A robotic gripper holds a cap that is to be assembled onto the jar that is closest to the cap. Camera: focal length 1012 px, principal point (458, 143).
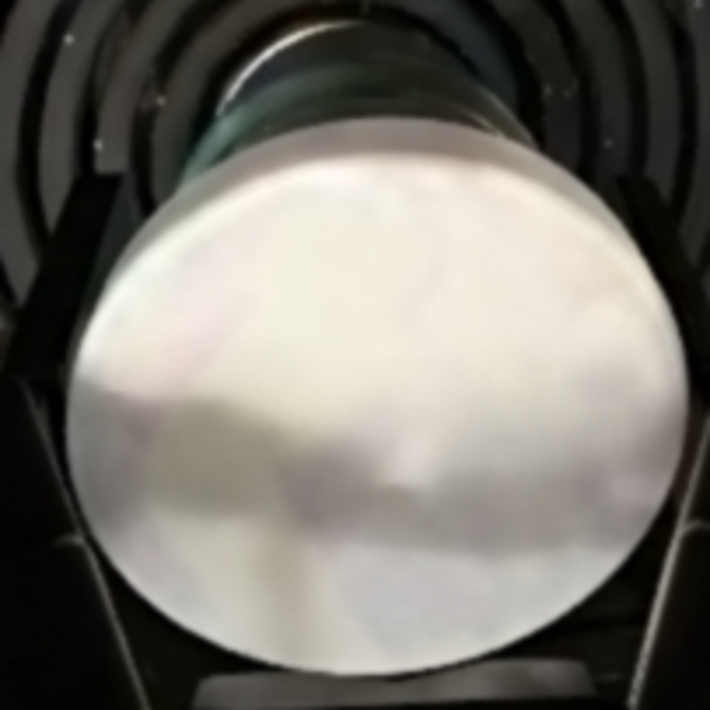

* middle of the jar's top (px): (370, 294)
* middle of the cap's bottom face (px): (381, 384)
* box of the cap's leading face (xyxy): [88, 116, 663, 605]
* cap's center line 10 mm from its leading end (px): (383, 438)
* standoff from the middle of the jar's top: 29.8 mm
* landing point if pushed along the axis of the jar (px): (374, 292)

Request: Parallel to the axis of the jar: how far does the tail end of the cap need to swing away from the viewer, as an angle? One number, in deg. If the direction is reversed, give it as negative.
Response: -8

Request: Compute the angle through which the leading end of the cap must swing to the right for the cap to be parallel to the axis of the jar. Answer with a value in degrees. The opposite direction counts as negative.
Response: -2
